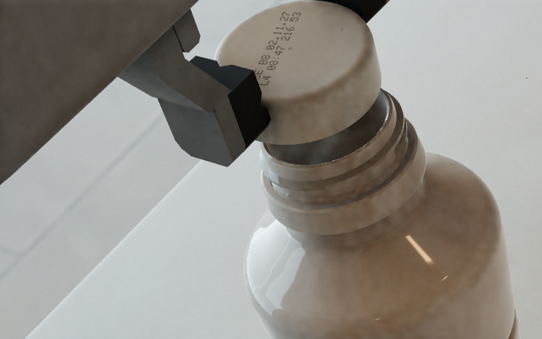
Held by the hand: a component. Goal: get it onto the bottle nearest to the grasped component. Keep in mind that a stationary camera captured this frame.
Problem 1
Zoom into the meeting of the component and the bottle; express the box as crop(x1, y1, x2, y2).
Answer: crop(150, 0, 410, 260)
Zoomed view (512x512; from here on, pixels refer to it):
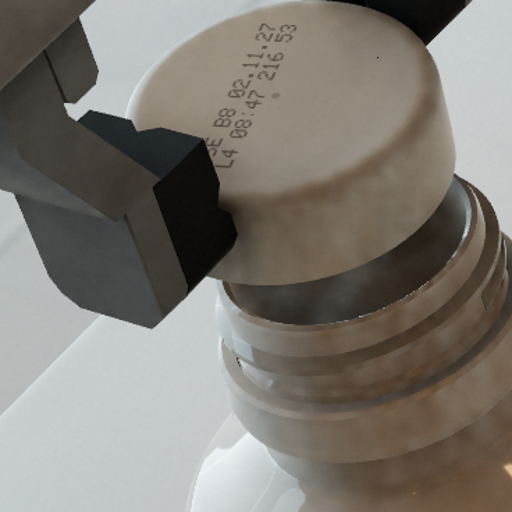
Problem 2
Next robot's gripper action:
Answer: Tilt the component's rear end 5° left and 7° away from the camera, pivoting on its lower end. Shift the component 2.7 mm right and 7.2 mm towards the camera. Then guide it straight on.
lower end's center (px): (297, 177)
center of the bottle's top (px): (344, 240)
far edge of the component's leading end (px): (265, 83)
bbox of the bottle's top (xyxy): [213, 154, 479, 331]
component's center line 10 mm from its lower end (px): (282, 114)
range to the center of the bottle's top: 35.9 cm
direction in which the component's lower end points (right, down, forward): [0.20, 0.71, 0.68]
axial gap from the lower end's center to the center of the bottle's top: 6.1 mm
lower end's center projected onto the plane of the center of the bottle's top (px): (312, 216)
